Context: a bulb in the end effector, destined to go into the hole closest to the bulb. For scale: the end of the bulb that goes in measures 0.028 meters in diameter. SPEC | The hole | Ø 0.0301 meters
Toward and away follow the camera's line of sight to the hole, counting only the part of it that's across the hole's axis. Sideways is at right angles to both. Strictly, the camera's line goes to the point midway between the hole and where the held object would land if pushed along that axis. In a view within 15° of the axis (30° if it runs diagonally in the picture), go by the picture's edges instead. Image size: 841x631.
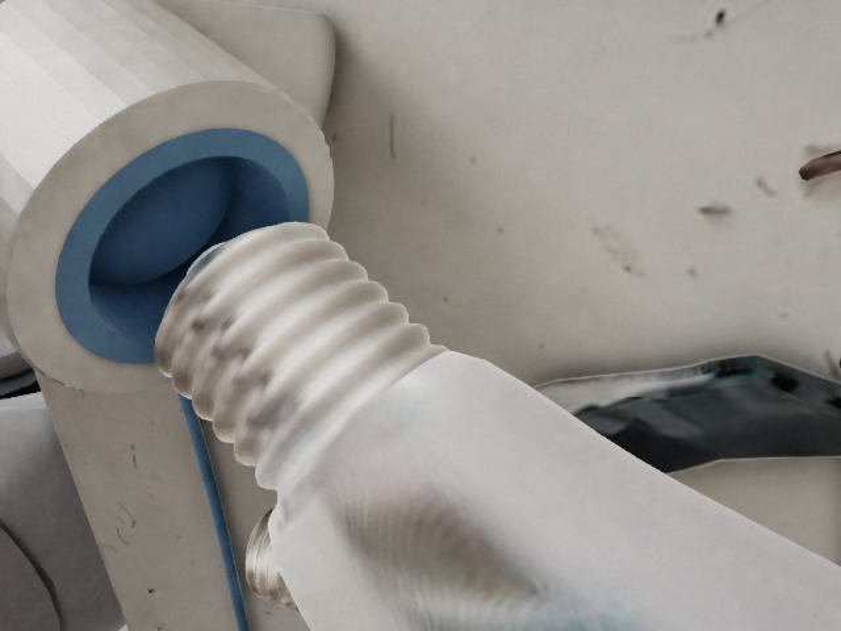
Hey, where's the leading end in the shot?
(211, 263)

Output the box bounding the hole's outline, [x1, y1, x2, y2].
[88, 156, 288, 342]

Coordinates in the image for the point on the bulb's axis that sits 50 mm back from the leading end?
(482, 552)

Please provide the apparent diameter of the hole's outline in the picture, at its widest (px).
226 px

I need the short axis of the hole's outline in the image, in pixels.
154 px

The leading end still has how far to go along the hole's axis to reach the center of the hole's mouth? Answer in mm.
2.3 mm

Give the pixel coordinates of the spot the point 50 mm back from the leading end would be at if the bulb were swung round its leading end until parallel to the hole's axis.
(498, 535)

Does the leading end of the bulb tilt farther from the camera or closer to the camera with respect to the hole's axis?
closer

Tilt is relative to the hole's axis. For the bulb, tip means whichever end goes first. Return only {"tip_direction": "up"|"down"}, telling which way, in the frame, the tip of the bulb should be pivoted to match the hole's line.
{"tip_direction": "down"}

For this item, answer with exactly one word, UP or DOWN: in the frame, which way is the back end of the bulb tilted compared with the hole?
DOWN

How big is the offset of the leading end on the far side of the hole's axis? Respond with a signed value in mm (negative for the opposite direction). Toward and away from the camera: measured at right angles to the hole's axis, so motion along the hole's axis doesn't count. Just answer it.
-0.3
